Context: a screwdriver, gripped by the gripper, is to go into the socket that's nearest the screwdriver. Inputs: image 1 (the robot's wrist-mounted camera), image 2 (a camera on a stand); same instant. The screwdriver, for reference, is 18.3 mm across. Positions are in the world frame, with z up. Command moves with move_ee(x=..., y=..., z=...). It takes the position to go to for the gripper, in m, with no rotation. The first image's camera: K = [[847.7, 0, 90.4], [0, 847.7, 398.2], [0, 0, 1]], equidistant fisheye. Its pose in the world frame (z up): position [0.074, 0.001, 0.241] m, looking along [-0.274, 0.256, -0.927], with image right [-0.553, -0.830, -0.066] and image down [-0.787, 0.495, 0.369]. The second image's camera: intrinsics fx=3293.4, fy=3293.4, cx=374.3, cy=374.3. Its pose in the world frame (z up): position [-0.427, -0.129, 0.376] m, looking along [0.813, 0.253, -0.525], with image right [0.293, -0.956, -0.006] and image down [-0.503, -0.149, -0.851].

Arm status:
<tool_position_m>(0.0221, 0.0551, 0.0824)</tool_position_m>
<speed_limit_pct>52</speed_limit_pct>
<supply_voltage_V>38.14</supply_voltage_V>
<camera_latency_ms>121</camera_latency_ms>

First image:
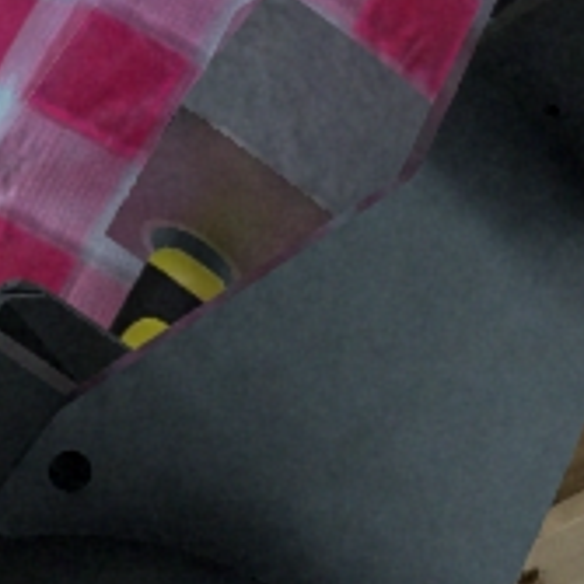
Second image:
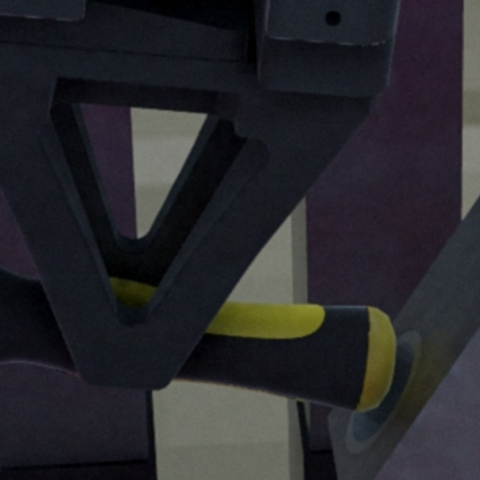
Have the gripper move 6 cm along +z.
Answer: move_ee(x=0.0221, y=0.0551, z=0.1424)
